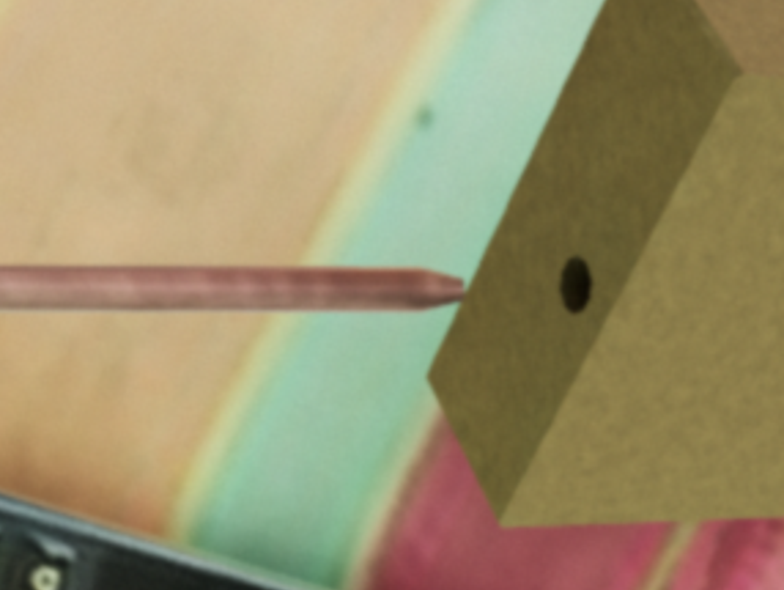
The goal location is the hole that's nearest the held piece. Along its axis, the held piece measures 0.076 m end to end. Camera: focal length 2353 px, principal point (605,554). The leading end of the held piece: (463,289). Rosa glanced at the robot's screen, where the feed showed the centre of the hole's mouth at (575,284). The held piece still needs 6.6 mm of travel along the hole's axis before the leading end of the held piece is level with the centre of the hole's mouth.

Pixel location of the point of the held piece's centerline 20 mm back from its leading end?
(232,289)
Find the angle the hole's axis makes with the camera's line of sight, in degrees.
57
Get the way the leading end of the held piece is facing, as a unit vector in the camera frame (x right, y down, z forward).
[0.98, -0.02, 0.19]
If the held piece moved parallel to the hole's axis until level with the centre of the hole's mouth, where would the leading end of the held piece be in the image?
(527,291)
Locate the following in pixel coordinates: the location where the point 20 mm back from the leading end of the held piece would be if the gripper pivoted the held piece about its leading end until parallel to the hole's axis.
(254,284)
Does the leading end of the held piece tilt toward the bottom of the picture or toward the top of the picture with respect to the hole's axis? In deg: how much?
1° up
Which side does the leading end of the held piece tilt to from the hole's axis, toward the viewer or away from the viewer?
toward
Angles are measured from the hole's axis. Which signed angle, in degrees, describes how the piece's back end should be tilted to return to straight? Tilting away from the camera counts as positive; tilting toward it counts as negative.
-22°
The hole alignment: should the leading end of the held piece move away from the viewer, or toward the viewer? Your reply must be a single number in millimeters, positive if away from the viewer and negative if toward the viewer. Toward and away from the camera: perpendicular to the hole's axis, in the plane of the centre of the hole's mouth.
-7.9
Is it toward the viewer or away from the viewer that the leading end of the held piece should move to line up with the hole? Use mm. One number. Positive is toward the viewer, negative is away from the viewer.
7.9
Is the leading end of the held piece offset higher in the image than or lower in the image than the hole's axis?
lower
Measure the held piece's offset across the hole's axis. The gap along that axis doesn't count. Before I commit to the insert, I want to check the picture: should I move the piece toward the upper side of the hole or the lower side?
Move it toward the upper side in the picture.
